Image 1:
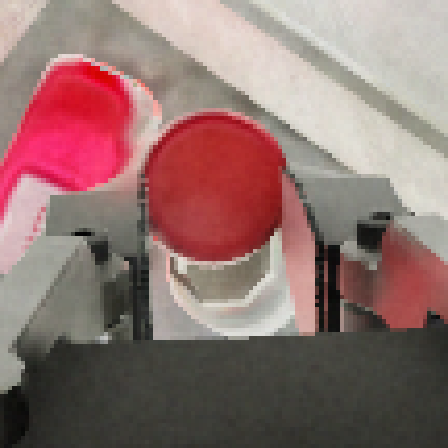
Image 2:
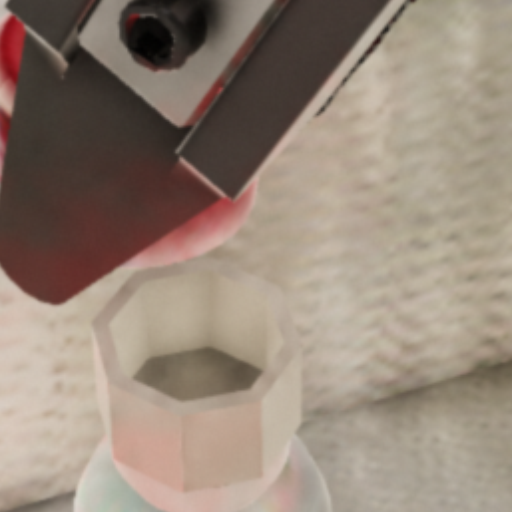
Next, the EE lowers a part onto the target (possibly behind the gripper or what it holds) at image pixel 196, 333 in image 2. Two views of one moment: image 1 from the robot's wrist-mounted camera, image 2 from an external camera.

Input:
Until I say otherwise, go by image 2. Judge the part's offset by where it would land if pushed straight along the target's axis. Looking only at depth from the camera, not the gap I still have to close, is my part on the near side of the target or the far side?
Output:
It's on the far side.

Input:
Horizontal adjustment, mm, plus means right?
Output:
6.0 mm

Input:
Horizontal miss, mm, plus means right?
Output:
-6.0 mm

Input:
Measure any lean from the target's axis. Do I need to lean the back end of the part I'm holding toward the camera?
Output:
Yes.

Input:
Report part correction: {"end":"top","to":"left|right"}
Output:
{"end":"top","to":"left"}
